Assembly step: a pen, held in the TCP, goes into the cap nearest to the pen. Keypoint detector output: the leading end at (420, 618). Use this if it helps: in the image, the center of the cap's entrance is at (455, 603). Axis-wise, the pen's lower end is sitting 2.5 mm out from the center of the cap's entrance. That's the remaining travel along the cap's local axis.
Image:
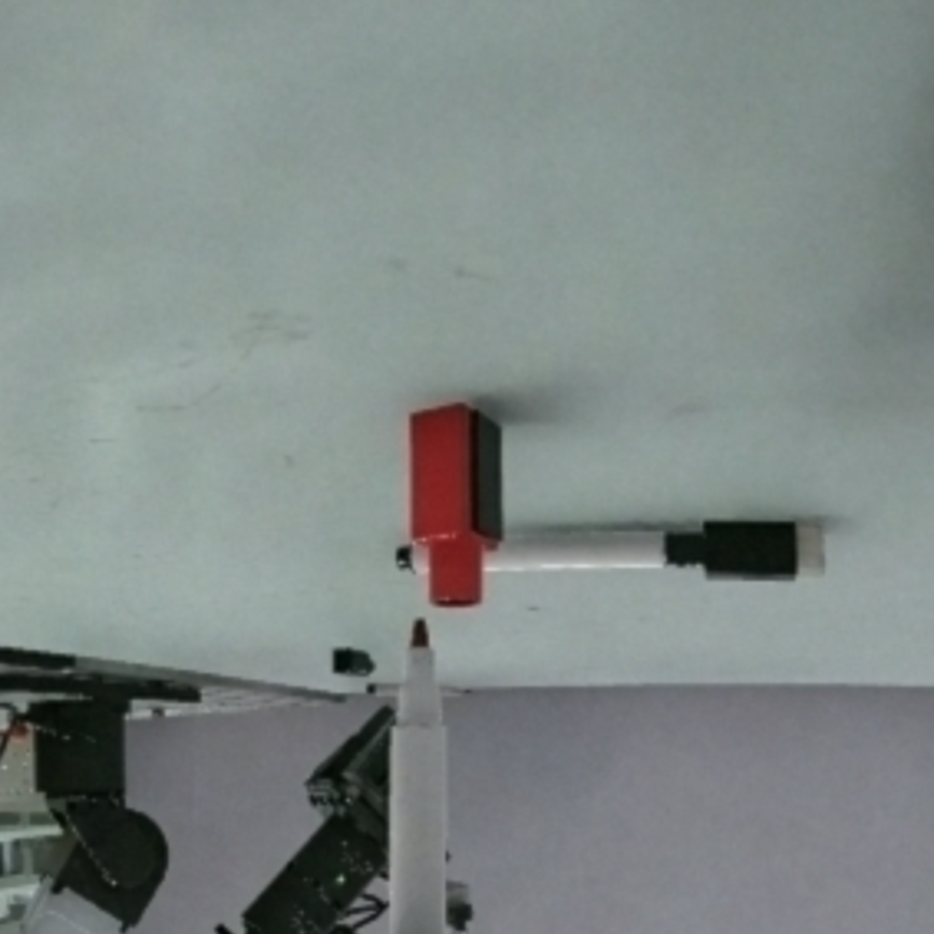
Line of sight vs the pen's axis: 81.0°
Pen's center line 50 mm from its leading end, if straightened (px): (422, 917)
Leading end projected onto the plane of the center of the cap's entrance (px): (420, 603)
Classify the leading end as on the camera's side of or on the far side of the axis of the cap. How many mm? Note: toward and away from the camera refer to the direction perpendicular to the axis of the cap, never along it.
Unclear from this view: somewhere between 6 mm to the camera's side and 7 mm to the far side. I'd look again from closer, or from another side.
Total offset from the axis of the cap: 6 mm
